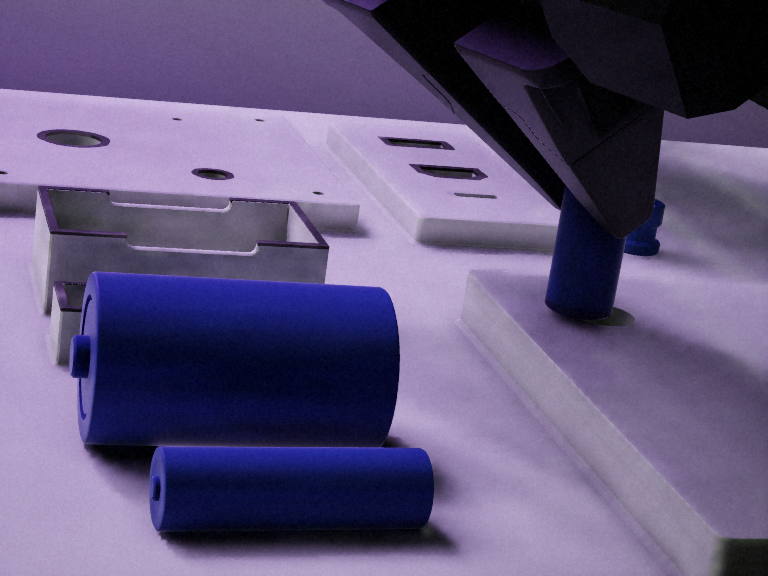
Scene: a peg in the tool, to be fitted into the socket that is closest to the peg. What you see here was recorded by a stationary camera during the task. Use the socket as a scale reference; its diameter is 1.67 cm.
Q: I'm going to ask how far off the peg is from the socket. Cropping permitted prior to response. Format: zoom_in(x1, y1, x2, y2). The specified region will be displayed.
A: zoom_in(460, 180, 660, 380)
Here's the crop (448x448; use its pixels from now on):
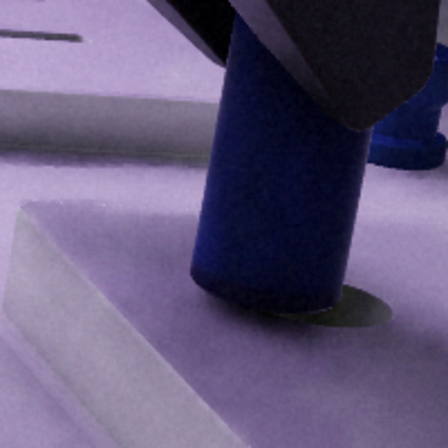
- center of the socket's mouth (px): [314, 299]
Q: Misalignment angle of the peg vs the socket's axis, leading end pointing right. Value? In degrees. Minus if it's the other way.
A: 0
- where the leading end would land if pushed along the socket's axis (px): [261, 303]
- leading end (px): [264, 289]
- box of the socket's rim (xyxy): [236, 273, 392, 326]
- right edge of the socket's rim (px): [393, 313]
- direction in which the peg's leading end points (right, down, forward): [-0.14, 0.94, 0.30]
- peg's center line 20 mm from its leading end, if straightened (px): [296, 107]
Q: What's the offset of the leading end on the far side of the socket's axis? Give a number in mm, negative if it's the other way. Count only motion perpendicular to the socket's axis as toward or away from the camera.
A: -5
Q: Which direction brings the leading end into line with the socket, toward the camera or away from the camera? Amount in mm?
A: away, 5 mm
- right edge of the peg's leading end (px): [340, 303]
